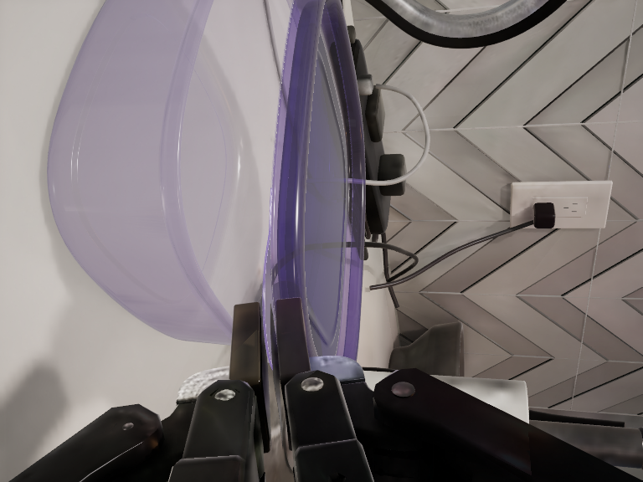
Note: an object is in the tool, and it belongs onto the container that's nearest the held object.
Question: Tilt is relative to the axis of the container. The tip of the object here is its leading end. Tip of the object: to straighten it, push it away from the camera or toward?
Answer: Away
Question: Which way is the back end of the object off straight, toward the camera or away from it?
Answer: Away from the camera, by 5°.
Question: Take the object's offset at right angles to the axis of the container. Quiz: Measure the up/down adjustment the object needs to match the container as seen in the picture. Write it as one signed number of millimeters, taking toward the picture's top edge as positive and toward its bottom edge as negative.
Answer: +20.6 mm
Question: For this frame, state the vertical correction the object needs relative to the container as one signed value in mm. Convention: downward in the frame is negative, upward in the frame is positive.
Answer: +20.6 mm
